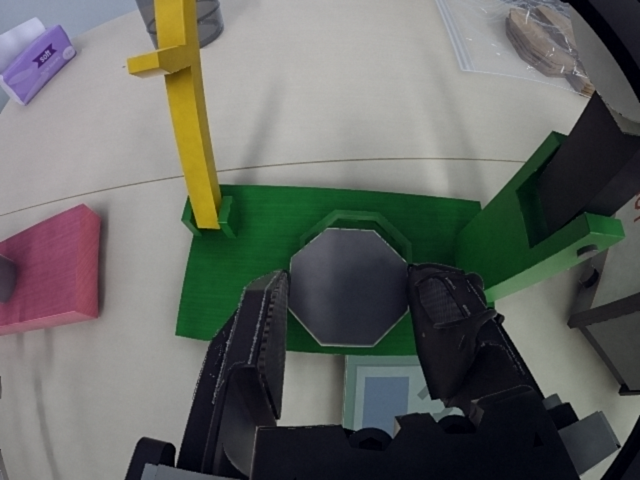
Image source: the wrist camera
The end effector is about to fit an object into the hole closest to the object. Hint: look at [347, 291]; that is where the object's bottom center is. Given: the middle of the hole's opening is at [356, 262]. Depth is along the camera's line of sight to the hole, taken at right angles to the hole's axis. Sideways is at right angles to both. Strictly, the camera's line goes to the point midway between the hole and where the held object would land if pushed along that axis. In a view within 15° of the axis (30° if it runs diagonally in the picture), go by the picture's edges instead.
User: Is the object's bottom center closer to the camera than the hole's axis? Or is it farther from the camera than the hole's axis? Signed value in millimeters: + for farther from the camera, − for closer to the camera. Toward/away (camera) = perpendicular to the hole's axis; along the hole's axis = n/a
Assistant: -17
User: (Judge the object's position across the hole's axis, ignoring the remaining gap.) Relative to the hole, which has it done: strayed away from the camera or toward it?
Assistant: toward
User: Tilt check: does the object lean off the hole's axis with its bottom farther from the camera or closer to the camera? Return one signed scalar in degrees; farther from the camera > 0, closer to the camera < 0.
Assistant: 0
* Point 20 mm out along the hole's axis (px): [361, 247]
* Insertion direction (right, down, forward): [0.00, 0.38, 0.92]
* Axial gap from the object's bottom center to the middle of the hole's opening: 14 mm
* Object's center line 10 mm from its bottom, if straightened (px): [349, 285]
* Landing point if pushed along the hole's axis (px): [344, 297]
